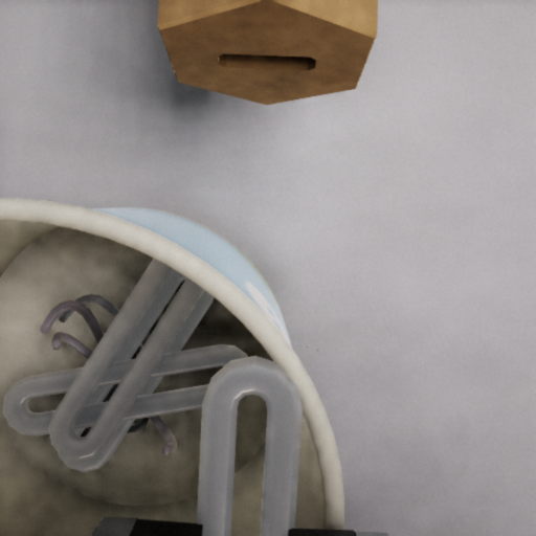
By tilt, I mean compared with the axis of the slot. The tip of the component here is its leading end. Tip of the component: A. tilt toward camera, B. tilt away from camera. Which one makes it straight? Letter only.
B
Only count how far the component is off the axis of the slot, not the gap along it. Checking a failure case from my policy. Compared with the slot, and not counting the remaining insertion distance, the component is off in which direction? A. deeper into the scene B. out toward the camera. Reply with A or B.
B
